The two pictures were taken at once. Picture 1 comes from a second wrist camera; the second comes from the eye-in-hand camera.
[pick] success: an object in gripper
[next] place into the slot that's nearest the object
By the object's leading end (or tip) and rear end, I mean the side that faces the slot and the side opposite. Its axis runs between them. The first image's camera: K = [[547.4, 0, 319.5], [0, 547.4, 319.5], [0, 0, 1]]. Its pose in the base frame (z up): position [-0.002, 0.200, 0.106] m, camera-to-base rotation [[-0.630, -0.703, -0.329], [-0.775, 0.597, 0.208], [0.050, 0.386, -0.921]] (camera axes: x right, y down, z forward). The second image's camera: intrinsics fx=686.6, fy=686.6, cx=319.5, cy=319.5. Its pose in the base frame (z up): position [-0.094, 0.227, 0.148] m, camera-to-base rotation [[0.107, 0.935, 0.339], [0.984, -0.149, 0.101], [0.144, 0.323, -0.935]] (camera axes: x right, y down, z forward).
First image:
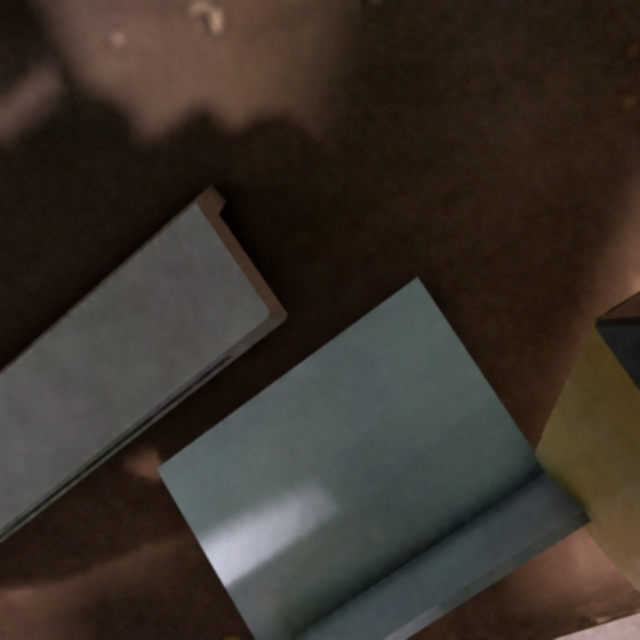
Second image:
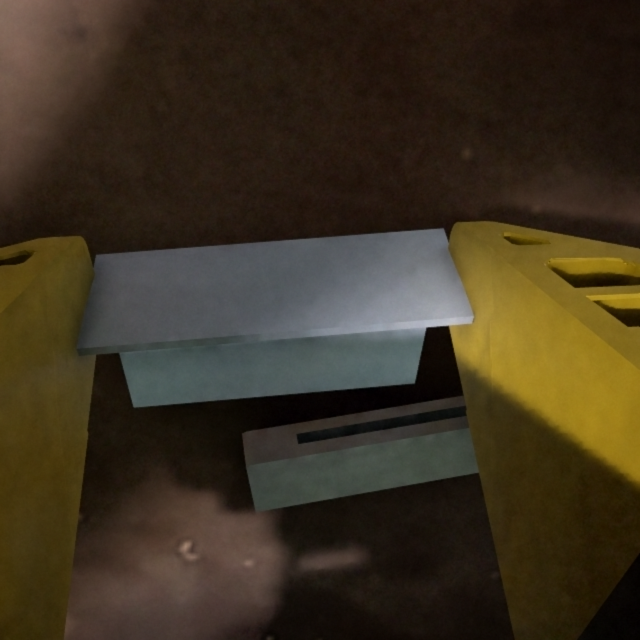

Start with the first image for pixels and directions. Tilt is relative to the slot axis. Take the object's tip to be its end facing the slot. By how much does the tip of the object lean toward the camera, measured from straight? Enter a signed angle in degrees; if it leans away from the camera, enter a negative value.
4.9°
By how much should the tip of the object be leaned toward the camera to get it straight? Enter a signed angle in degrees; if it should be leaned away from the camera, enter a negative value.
-4.9°
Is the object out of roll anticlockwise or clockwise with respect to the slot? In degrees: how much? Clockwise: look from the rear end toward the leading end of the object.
Clockwise, 5.0 degrees
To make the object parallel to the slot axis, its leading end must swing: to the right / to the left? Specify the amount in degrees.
Right, 2.2 degrees
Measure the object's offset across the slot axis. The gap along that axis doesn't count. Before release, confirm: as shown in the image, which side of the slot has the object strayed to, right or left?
Right
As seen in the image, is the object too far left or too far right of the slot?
Too far right
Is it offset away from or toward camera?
Toward
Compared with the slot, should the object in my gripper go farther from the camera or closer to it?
It should go farther from the camera.
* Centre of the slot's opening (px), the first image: [105, 454]
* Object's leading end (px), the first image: [282, 376]
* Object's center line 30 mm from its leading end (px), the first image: [388, 526]
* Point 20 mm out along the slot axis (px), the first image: [164, 558]
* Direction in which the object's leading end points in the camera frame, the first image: [-0.58, -0.81, 0.11]
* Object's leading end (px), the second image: [275, 392]
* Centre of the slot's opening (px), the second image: [436, 415]
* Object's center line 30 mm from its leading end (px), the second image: [262, 281]
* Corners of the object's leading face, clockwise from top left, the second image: [134, 401], [413, 377], [415, 383], [133, 407]
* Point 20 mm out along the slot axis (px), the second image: [449, 358]
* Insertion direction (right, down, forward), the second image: [0.01, 0.63, 0.78]
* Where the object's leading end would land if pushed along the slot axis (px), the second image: [277, 409]
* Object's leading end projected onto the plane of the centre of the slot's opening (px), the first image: [262, 345]
